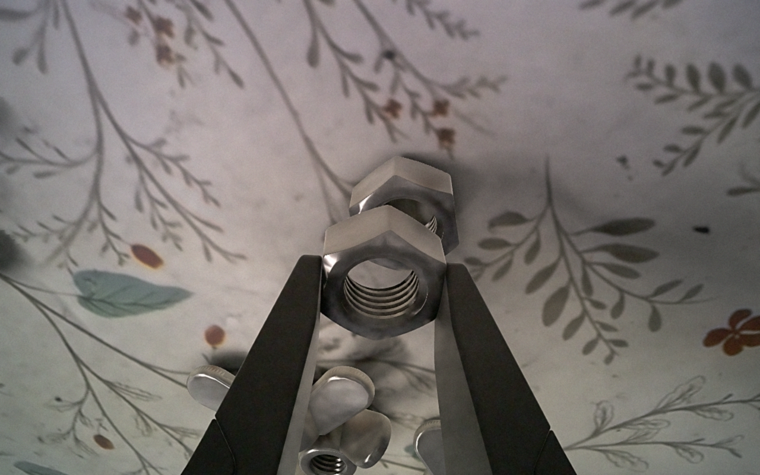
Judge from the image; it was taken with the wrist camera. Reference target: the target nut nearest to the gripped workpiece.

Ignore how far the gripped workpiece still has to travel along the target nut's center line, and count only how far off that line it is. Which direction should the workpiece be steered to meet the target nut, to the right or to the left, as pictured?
It should be steered to the right.
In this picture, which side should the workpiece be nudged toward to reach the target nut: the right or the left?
It should be nudged toward the right.
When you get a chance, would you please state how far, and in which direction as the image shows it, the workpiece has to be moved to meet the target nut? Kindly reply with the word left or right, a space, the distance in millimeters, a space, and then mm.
right 5 mm
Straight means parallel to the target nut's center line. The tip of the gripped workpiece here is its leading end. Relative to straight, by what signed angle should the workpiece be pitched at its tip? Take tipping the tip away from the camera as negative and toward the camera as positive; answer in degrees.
+2°
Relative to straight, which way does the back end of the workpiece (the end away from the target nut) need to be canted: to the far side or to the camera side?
Far side
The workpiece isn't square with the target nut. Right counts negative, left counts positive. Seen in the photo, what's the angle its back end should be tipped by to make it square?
5°
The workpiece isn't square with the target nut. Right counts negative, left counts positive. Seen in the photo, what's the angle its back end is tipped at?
-5°
